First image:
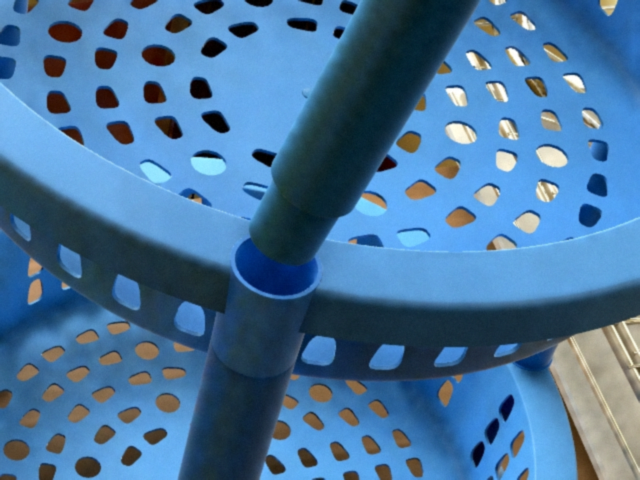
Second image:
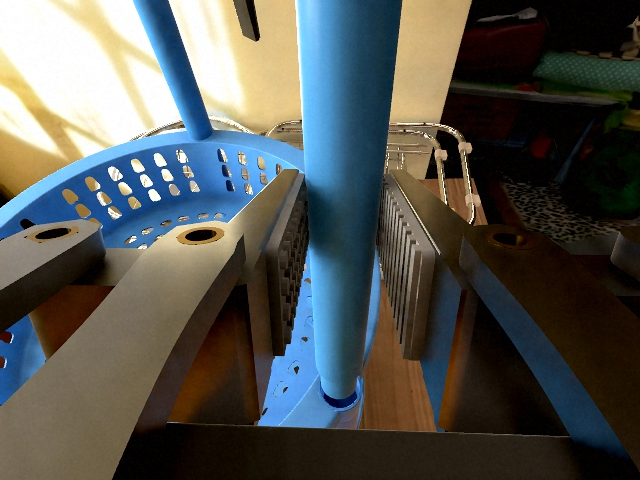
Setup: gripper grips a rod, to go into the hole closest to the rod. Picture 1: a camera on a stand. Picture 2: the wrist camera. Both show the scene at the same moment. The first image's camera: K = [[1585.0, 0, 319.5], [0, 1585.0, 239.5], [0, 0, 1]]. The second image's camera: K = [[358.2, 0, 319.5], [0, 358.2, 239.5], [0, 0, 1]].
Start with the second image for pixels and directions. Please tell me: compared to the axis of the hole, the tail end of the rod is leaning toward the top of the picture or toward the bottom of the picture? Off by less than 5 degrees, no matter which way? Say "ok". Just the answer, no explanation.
Up
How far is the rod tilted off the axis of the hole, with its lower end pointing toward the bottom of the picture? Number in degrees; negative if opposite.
13
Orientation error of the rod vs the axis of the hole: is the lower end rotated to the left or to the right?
Left
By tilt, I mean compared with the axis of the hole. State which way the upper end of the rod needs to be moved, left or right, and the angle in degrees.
Left, 2 degrees
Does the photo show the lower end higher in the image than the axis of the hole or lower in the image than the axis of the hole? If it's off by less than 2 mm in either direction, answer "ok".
ok
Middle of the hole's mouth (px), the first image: (276, 264)
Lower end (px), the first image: (281, 239)
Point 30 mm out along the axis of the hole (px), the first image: (301, 173)
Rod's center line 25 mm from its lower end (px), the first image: (325, 163)
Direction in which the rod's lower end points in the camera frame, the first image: [-0.41, 0.68, 0.61]
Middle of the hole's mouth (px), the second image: (339, 386)
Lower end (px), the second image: (338, 382)
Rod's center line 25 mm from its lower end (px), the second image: (339, 353)
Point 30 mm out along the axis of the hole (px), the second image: (339, 367)
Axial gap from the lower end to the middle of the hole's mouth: 7.9 mm
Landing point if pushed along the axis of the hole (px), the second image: (339, 387)
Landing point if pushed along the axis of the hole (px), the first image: (275, 262)
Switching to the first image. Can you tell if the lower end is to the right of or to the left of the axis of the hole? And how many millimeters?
Left, 0.3 mm
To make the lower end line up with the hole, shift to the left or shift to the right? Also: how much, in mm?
Right, 0.3 mm
